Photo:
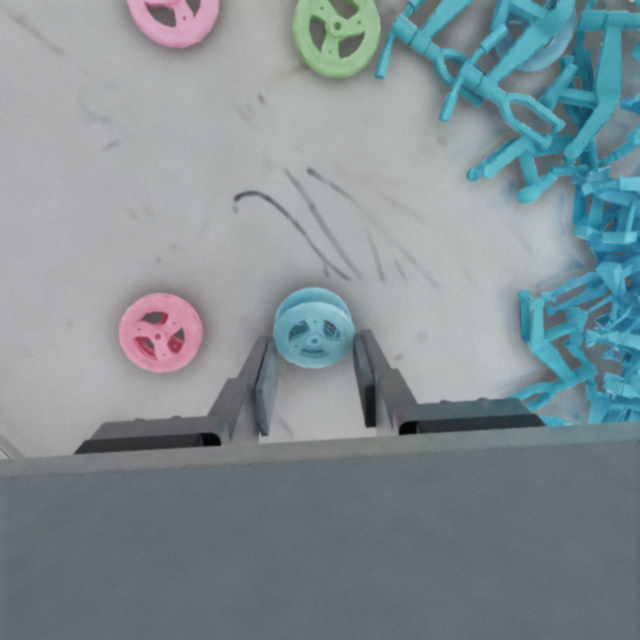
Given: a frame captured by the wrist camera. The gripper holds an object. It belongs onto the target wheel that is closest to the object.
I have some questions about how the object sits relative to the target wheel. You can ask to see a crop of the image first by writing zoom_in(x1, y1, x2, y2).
zoom_in(240, 260, 400, 420)
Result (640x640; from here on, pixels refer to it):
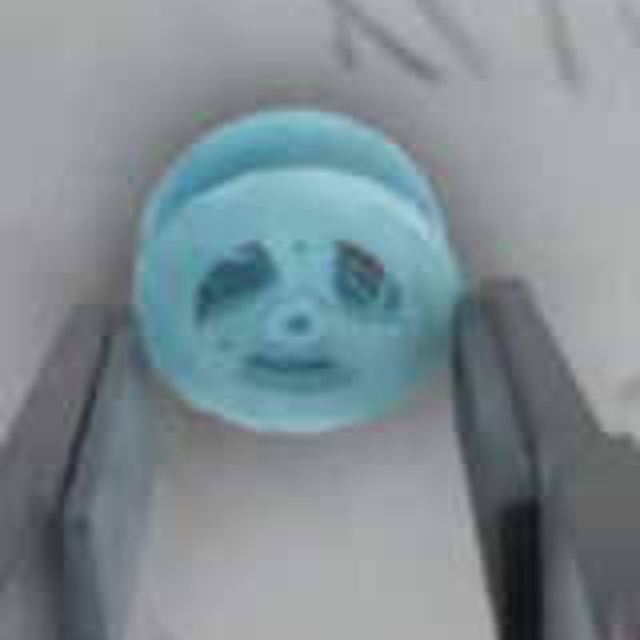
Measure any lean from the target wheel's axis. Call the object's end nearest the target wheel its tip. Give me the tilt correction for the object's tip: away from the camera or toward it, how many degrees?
Away from the camera, 23.3°
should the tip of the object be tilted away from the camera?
yes
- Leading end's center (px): (297, 289)
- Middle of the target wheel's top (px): (293, 269)
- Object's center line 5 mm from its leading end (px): (298, 324)
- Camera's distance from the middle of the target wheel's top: 16.2 cm
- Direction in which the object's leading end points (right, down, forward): [-0.03, -0.62, 0.79]
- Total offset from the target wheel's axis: 0.5 mm
